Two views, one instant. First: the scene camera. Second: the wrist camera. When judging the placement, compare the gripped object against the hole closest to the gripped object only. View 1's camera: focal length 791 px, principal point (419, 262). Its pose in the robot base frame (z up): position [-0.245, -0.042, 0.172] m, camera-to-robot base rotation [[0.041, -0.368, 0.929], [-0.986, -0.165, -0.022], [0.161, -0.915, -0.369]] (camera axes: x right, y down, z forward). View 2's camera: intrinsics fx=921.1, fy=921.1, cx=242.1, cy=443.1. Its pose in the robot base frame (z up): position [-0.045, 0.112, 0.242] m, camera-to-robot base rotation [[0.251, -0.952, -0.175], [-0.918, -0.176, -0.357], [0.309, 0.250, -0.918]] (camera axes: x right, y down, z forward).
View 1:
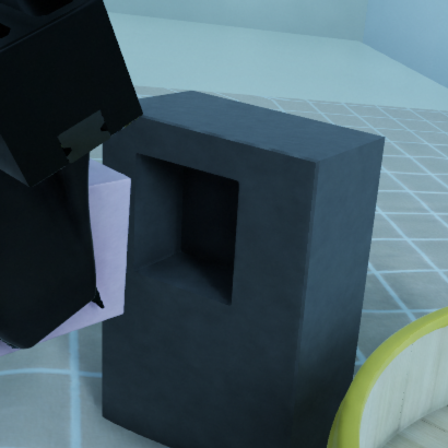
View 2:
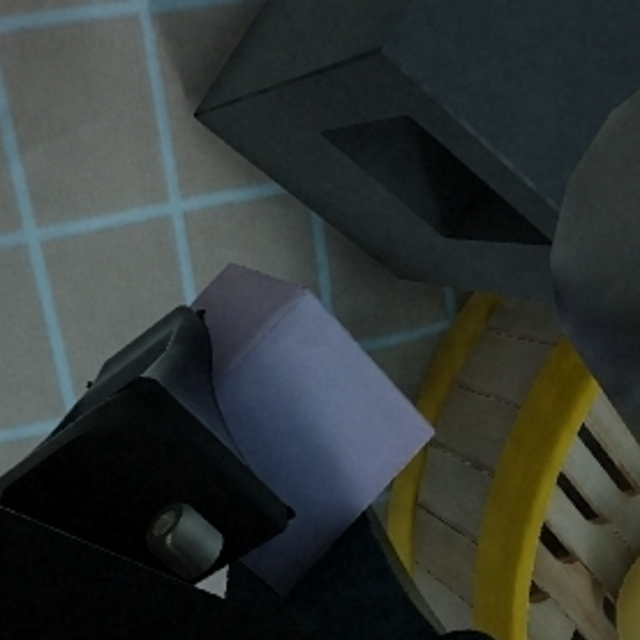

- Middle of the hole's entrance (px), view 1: (183, 229)
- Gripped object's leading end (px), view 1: (84, 223)
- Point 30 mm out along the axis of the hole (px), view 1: (113, 257)
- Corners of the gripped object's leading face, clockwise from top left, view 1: (44, 133), (135, 177), (124, 314), (41, 263)
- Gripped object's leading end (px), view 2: (329, 339)
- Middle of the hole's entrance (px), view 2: (429, 185)
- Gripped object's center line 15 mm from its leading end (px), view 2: (273, 400)
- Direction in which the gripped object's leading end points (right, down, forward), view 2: [0.68, -0.74, 0.04]
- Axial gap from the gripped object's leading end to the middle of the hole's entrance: 36.0 mm
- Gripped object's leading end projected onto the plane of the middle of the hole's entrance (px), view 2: (440, 170)
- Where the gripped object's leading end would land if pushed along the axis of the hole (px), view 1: (173, 194)
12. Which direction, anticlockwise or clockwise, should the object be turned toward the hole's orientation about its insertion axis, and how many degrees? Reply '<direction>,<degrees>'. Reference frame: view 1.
anticlockwise,4
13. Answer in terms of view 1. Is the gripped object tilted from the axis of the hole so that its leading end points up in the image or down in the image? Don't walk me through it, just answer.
Down
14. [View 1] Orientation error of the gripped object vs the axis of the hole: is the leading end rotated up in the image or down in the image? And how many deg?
Down, 6°
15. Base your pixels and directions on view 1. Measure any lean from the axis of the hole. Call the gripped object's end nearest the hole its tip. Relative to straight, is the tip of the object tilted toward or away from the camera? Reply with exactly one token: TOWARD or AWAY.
TOWARD
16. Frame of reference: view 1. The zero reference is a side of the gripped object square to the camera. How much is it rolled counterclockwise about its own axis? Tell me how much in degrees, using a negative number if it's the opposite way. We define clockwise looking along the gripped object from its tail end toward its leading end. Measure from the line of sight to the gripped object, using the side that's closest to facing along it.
-28
